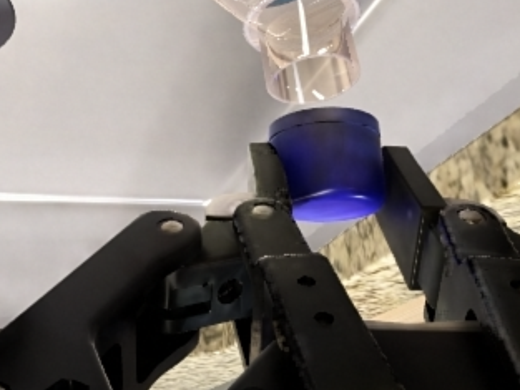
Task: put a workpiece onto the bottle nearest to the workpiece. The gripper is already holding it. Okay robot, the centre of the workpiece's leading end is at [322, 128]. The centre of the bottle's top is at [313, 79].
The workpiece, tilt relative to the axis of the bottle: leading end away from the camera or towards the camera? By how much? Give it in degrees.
5 degrees towards
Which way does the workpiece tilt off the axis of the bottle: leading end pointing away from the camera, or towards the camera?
Towards
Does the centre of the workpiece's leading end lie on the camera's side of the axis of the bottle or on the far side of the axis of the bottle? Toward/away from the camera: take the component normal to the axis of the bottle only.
Far side
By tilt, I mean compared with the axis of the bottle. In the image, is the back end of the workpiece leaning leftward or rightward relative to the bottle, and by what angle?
Leftward, 7°
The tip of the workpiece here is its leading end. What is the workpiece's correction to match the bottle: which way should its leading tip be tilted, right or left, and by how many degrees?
Left, 7 degrees
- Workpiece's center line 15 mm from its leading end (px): [326, 180]
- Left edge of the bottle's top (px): [266, 89]
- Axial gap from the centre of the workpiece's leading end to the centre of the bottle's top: 8.2 mm
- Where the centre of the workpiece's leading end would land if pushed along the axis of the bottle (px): [317, 103]
